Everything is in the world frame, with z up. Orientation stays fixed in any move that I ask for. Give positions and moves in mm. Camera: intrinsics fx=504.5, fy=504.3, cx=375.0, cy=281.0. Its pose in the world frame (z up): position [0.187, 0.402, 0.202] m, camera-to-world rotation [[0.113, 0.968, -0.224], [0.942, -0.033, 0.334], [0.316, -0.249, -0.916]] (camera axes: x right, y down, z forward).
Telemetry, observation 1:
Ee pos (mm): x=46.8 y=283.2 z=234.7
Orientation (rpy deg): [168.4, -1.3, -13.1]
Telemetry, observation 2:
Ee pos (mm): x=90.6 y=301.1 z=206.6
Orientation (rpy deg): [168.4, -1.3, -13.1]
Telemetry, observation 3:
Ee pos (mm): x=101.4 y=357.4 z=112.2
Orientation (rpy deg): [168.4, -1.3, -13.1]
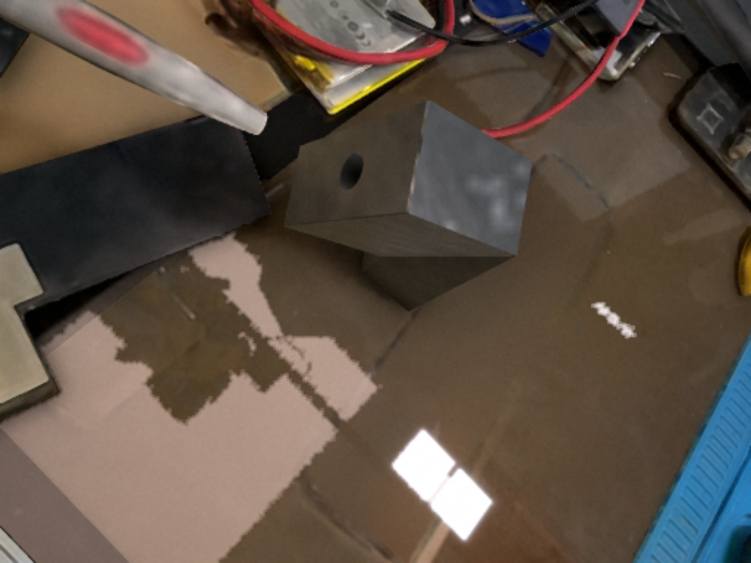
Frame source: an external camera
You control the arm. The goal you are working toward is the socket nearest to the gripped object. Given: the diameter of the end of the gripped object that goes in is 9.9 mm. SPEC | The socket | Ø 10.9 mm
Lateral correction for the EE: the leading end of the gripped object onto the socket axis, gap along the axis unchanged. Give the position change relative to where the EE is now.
x=3.9 y=0.1 z=1.9

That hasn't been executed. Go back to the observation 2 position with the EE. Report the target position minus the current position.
x=-10.8 y=-56.3 z=94.4
